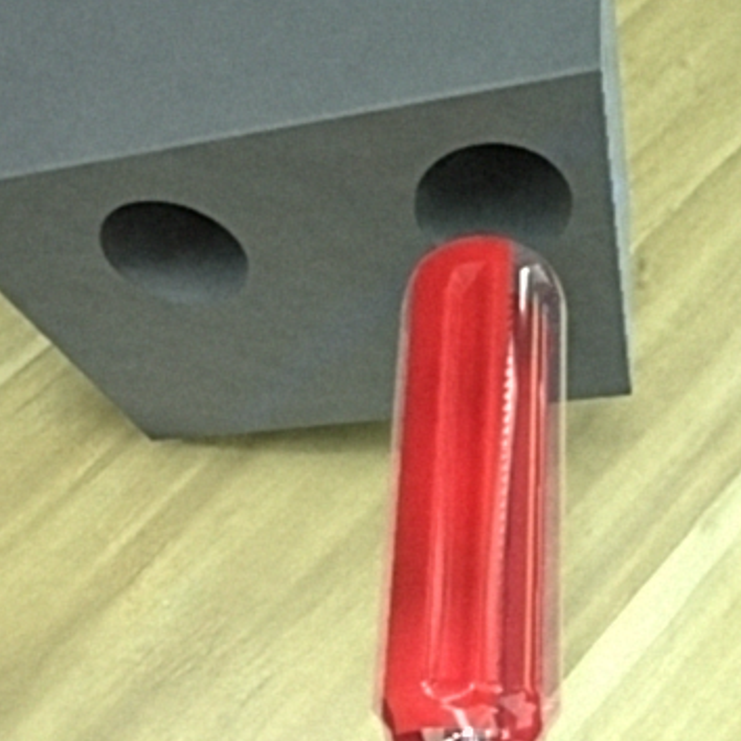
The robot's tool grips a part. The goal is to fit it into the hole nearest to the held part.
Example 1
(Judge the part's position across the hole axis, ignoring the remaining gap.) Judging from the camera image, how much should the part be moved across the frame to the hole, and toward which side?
1 mm toward the right
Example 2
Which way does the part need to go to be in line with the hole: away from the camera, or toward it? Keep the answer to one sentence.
It needs to go away from the camera.
